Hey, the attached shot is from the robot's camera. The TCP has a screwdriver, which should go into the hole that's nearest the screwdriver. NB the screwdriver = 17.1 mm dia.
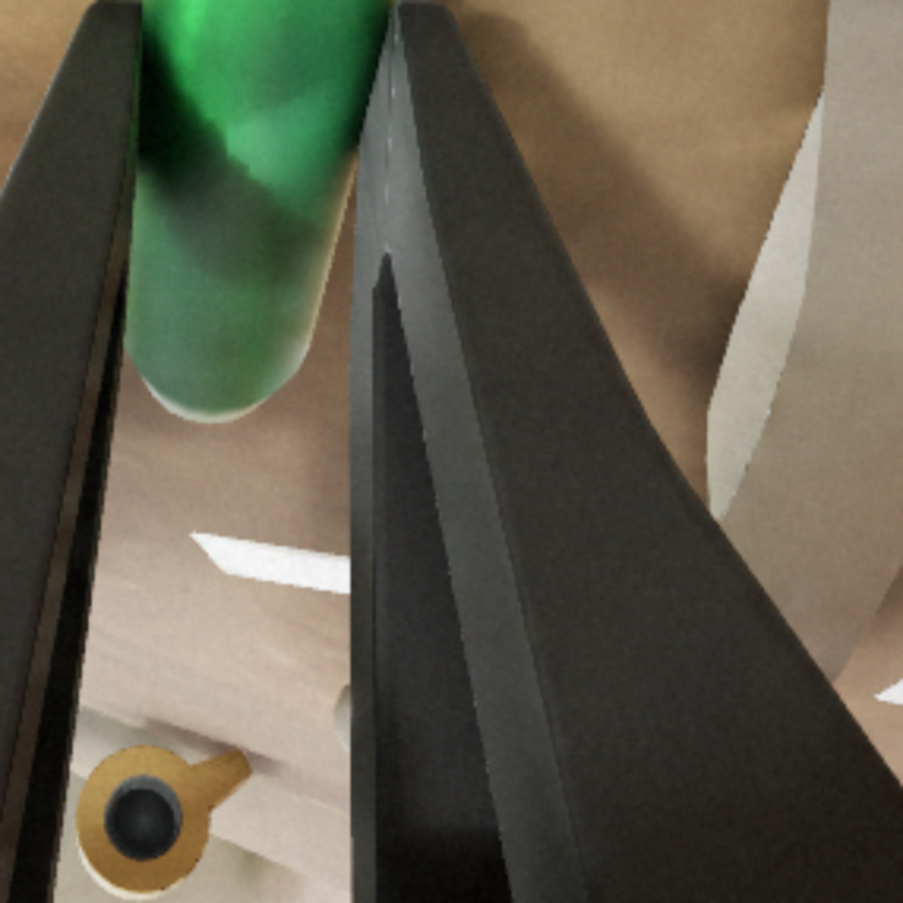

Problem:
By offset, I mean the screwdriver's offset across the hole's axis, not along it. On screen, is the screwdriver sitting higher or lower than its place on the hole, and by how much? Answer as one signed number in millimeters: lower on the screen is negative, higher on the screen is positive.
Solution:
+7 mm
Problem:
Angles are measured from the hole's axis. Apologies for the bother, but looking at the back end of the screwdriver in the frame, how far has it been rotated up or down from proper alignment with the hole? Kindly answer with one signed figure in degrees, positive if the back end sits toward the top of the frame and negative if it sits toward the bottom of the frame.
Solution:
+4°
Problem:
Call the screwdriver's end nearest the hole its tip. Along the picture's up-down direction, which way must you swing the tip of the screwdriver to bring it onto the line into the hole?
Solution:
Upward
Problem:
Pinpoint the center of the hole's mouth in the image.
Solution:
[143, 817]
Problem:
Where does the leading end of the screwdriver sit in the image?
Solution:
[208, 366]
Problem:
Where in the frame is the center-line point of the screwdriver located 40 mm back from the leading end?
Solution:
[249, 100]
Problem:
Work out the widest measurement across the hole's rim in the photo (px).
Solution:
79 px
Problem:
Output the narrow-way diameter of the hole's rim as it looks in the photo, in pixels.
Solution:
71 px
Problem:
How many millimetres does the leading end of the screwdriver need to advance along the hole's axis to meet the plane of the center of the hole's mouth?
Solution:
Can't tell exactly from nearly end-on: about 249 to 288 mm. A side view would settle it.
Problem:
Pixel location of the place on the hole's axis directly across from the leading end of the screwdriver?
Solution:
[237, 440]
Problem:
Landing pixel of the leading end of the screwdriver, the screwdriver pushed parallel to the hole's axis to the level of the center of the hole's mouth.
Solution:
[133, 785]
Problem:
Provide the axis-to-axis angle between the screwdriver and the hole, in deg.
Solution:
4°
